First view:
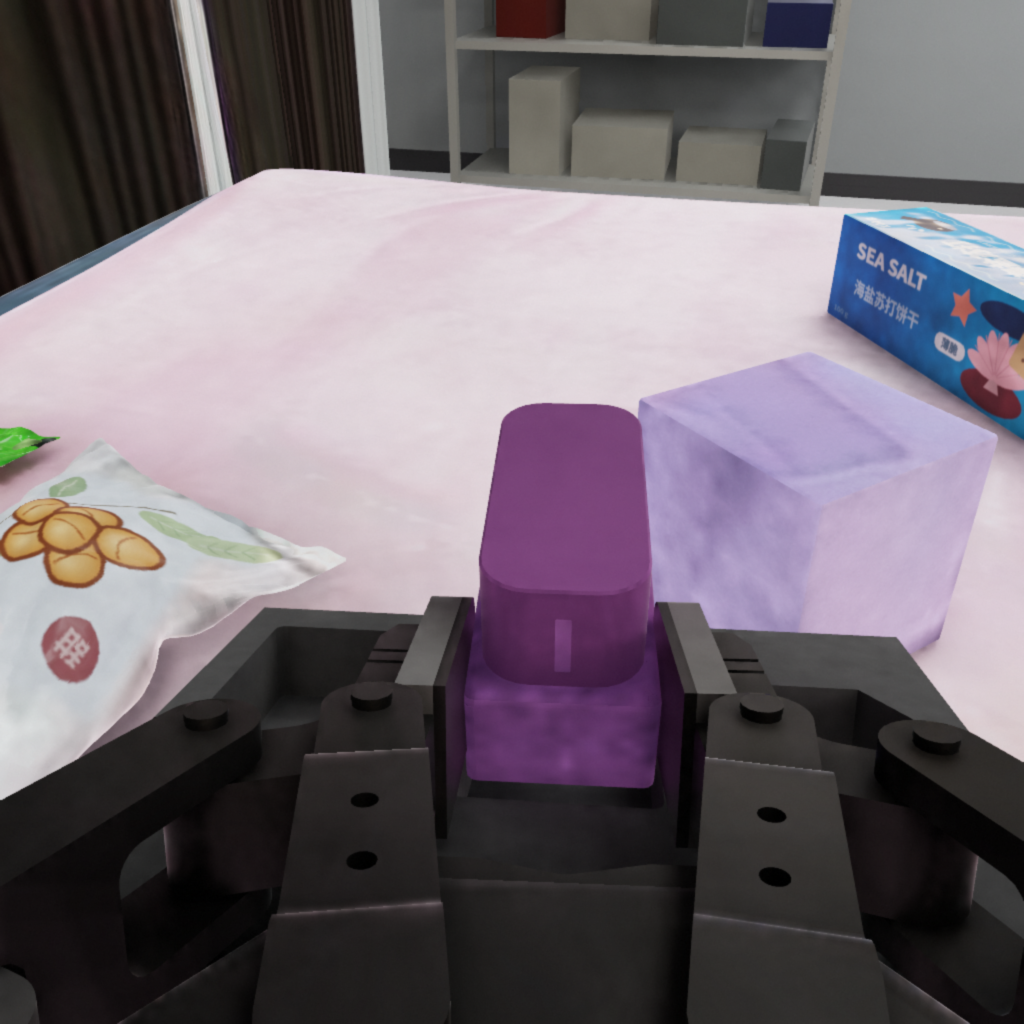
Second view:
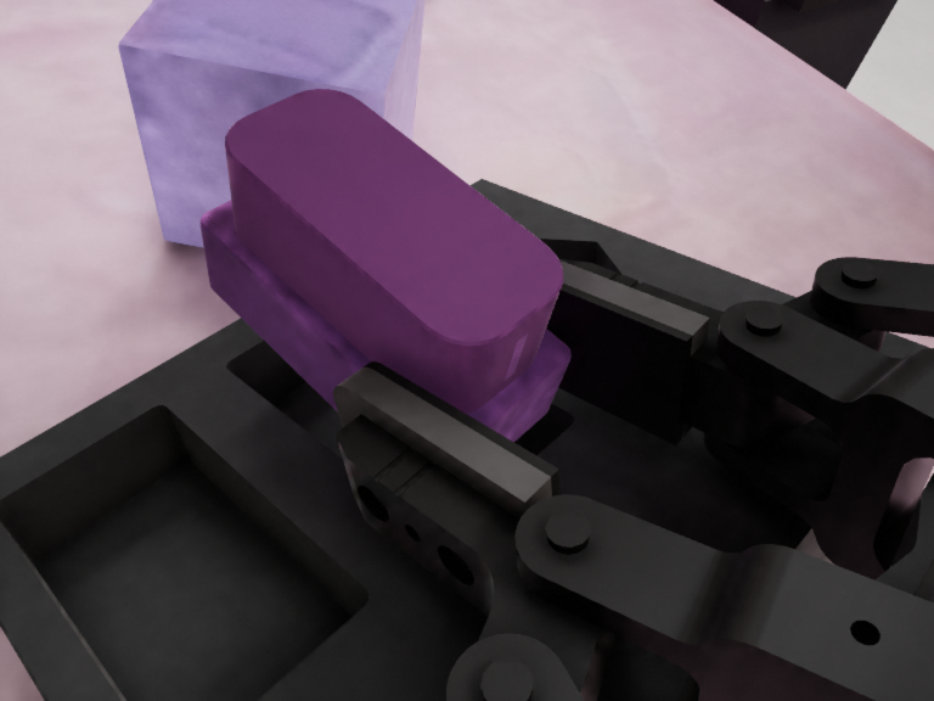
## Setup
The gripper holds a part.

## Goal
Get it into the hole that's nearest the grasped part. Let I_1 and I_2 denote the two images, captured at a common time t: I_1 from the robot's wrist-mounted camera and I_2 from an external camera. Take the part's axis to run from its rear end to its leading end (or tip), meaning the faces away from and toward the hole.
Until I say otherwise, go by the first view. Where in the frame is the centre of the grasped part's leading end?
[564, 651]

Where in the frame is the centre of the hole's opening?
[562, 706]

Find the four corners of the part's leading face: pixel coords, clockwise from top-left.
[498, 548], [639, 552], [654, 789], [465, 780]

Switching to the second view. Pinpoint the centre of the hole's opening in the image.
[387, 390]

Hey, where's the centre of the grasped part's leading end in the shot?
[376, 345]

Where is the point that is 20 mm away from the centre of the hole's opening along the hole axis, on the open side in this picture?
[369, 308]

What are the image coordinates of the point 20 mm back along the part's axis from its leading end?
[383, 274]

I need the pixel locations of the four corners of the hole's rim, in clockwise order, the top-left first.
[222, 365], [349, 288], [578, 418], [442, 537]

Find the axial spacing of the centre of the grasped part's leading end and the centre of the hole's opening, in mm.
11 mm

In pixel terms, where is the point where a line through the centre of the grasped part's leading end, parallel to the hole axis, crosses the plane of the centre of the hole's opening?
[385, 388]

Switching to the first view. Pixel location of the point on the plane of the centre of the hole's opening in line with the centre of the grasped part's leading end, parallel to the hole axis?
[563, 705]

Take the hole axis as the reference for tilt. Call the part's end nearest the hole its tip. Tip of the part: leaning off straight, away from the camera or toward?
Away

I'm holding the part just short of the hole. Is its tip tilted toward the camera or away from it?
Away from the camera.

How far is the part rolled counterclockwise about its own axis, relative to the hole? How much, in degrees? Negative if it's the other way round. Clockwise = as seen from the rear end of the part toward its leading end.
+1

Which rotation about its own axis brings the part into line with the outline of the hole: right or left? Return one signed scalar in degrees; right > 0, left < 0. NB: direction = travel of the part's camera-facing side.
-1

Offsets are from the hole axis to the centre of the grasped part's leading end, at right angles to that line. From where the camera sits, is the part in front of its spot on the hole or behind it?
behind

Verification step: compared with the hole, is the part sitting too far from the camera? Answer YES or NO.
YES
